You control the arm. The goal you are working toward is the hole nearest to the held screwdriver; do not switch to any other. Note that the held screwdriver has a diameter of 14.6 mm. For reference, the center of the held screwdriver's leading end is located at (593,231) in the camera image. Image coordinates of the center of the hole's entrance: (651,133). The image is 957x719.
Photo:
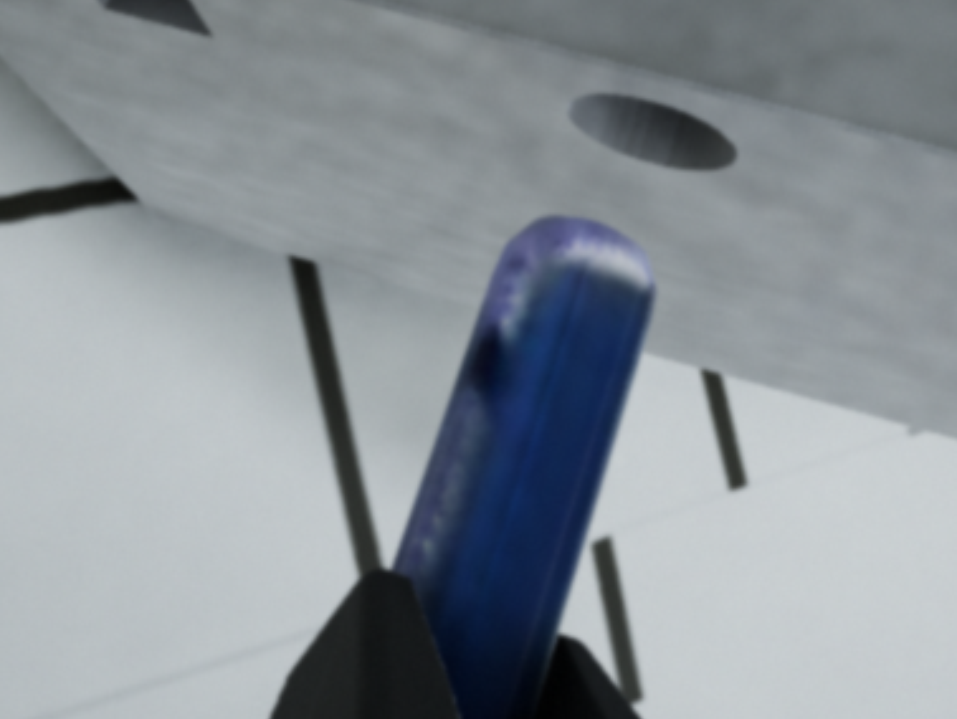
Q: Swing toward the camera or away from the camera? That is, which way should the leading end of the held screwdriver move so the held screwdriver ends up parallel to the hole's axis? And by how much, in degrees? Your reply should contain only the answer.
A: Toward, 4°
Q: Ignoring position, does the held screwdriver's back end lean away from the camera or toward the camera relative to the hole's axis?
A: Toward
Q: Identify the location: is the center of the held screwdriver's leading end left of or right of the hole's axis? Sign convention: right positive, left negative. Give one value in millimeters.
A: -2.5
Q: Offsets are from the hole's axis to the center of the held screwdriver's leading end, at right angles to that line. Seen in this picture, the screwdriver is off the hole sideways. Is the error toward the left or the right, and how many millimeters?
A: Toward the left, 2.5 mm
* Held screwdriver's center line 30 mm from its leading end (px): (487,561)
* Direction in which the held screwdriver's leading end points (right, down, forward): [0.26, -0.87, 0.42]
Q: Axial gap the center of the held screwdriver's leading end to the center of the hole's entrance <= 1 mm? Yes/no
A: No
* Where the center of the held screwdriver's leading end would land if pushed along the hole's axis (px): (625,126)
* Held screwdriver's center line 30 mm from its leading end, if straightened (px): (489,565)
